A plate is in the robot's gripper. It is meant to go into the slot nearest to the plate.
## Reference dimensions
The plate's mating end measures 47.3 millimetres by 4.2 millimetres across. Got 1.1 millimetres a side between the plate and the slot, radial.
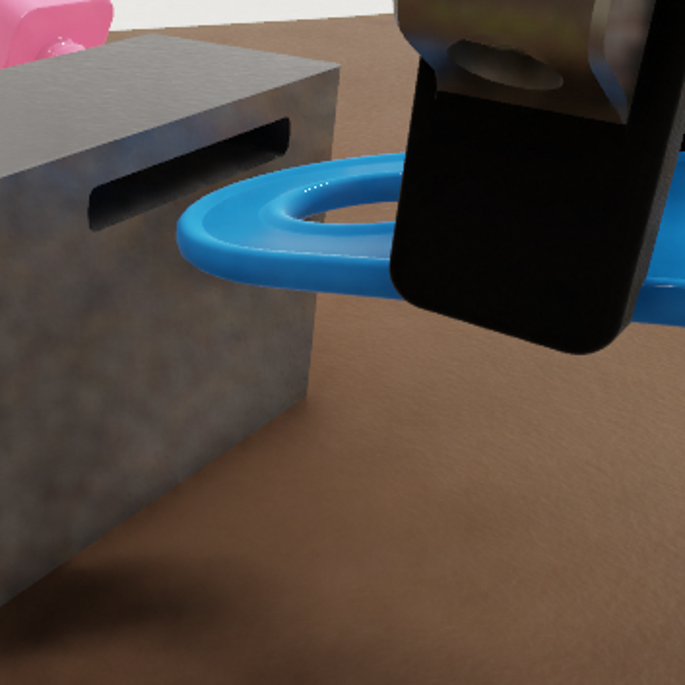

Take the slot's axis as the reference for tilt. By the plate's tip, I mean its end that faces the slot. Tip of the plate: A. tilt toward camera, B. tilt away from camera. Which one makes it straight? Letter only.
A

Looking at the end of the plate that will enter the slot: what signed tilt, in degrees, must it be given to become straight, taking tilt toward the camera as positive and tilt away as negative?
3°

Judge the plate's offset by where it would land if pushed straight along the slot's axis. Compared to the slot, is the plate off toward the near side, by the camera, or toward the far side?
Toward the near side, 2.0 mm.

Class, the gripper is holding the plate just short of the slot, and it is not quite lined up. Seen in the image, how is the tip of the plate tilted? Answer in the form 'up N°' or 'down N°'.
down 10°

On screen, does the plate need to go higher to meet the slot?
Yes

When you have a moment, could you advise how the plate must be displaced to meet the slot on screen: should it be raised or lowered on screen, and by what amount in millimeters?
Raised, 4.4 mm

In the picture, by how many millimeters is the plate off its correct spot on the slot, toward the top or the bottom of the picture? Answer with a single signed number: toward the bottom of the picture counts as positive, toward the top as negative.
+4.4 mm
